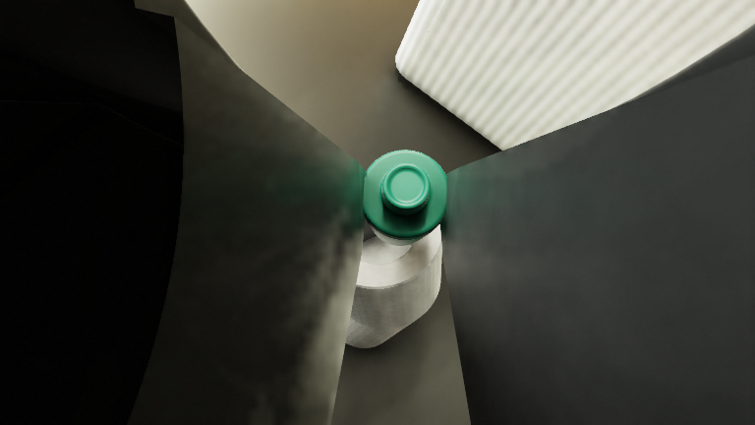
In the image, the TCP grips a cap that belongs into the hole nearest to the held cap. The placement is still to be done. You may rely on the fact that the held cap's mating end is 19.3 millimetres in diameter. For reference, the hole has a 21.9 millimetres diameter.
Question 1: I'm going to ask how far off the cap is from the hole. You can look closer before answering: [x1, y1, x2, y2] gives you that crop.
[290, 10, 570, 290]
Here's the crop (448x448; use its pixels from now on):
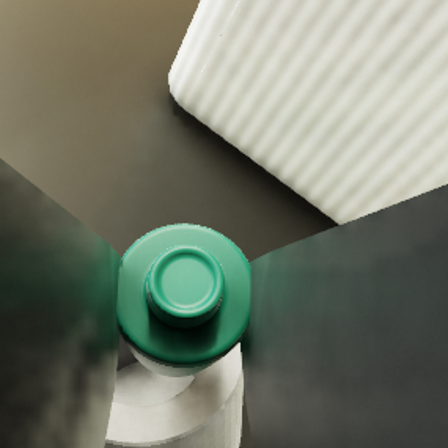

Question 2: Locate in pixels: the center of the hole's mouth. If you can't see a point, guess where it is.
(141, 352)

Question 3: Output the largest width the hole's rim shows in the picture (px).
122 px

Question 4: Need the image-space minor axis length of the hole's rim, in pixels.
99 px

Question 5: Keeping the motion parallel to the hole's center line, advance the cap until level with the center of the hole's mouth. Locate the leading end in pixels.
(178, 353)

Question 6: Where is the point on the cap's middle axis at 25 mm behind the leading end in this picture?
(181, 287)

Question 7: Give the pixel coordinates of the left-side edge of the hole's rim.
(80, 360)

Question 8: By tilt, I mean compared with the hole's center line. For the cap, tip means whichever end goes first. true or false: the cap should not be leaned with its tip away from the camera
true

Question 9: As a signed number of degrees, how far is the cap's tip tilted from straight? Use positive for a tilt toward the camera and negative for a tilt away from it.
-26°

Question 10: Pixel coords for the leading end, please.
(176, 327)

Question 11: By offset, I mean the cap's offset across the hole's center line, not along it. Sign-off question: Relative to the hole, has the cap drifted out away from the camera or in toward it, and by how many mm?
In toward the camera, 1.1 mm

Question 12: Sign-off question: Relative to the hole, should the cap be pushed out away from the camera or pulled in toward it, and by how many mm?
Out away from the camera, 1.1 mm

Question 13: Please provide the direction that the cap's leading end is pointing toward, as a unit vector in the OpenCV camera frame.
[0.02, 0.21, 0.98]

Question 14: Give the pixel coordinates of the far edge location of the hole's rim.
(136, 306)

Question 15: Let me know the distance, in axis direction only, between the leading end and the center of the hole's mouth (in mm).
7.5 mm

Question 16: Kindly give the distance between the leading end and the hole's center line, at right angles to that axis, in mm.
6.6 mm
